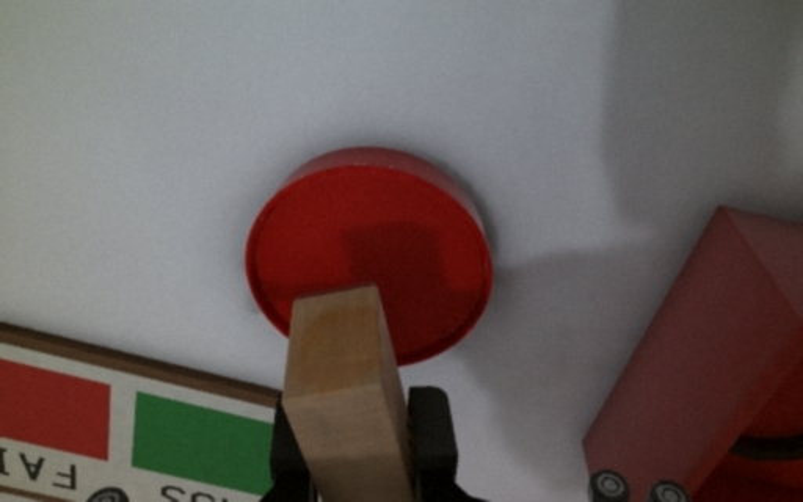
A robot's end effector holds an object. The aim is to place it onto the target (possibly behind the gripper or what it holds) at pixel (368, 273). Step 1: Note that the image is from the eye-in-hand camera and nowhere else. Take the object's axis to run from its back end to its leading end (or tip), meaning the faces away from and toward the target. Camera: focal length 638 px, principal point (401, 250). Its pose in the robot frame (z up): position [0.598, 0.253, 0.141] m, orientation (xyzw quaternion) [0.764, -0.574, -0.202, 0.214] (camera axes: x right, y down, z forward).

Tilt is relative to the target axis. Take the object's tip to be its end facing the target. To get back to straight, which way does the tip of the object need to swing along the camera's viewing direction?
Toward the camera

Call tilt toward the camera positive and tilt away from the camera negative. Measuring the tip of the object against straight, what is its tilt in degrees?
-2°

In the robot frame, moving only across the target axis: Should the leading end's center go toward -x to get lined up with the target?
No

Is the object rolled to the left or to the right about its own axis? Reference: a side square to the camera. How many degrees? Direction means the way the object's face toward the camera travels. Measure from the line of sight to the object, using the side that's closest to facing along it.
12° left

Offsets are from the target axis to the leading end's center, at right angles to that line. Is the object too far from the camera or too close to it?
Too far from the camera, by 4.4 mm.

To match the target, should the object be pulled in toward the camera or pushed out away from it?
Pulled in

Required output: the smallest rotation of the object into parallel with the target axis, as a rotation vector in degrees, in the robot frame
[-7, -3, 0]

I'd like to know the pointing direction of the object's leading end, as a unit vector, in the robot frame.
[-0.05, 0.12, -0.99]

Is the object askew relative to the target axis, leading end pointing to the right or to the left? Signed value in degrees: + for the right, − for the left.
-7

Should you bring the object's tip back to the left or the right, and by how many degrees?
The right, 7°

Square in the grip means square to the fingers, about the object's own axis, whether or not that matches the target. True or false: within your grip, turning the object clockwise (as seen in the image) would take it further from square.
False

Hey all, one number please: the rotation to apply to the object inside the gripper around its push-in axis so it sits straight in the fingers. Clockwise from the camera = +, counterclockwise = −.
13°

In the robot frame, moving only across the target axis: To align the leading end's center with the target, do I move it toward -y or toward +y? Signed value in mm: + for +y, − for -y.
1.8
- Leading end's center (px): (358, 365)
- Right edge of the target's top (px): (483, 293)
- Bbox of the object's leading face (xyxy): [296, 280, 411, 437]
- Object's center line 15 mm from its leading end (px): (359, 418)
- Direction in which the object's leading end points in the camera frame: [-0.07, -0.55, 0.83]
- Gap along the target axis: 27.9 mm
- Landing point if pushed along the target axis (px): (371, 287)
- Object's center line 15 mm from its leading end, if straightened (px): (349, 418)
